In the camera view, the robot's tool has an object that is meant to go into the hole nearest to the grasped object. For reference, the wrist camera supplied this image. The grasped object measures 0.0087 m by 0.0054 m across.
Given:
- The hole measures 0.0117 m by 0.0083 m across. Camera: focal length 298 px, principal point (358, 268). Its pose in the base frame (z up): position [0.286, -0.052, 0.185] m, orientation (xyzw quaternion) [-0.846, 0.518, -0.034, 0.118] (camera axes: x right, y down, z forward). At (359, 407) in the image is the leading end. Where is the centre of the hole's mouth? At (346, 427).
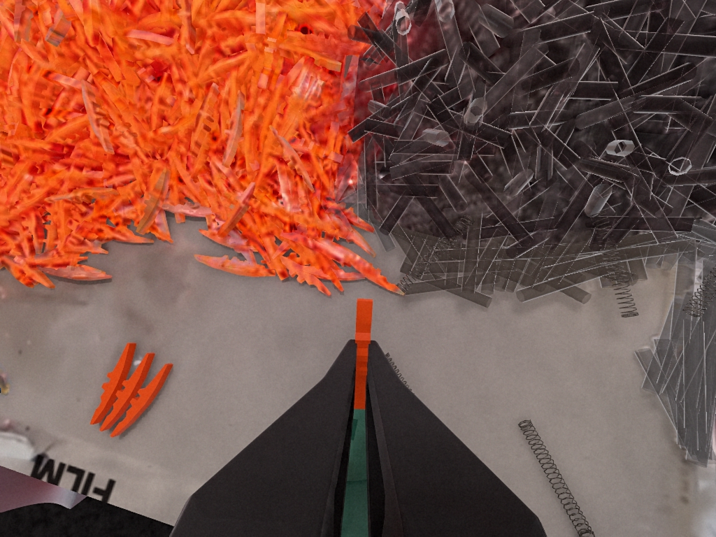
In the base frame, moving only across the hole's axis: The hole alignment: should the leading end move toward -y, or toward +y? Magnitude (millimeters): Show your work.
Move to the right ≈ -3.8 mm, along [0.31, -0.95, -0.04]
Move further from the camera ≈ 3.8 mm, along [0.44, 0.18, -0.88]
y: -3.8 × -0.95 + 3.8 × 0.18 = 4.3 mm
Answer: 4.3 mm +y

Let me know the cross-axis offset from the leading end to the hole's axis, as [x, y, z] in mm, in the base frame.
[0.5, 4.3, -3.2]

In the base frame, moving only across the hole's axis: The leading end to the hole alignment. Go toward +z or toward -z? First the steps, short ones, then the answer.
Move to the right ≈ -3.8 mm, along [0.31, -0.95, -0.04]
Move further from the camera ≈ 3.8 mm, along [0.44, 0.18, -0.88]
z: -3.8 × -0.04 + 3.8 × -0.88 = -3.2 mm
Answer: -z

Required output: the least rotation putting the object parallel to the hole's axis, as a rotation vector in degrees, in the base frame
[0, 7, -4]

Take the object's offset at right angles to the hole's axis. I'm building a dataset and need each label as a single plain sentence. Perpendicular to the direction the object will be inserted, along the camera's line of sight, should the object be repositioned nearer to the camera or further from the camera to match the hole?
It should be repositioned further from the camera.

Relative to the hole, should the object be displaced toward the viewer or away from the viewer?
Away from the viewer

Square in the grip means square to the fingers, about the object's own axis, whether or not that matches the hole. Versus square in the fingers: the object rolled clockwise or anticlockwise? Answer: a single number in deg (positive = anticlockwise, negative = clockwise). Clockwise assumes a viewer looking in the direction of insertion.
+1

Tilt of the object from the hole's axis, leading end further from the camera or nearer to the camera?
Further

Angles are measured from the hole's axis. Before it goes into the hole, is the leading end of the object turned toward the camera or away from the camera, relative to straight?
away

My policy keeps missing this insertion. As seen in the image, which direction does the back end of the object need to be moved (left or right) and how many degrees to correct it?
Right, 5 degrees

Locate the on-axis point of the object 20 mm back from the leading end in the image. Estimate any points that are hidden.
(361, 367)

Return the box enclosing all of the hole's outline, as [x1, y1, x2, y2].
[333, 415, 357, 440]

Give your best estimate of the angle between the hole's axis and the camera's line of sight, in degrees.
47

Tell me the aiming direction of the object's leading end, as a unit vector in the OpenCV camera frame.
[-0.04, 0.93, 0.37]

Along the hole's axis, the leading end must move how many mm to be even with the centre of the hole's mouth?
14.3 mm

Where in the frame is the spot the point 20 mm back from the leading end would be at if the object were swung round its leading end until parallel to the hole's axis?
(366, 363)

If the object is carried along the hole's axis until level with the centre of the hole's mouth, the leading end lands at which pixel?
(354, 436)

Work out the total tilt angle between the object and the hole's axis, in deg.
8
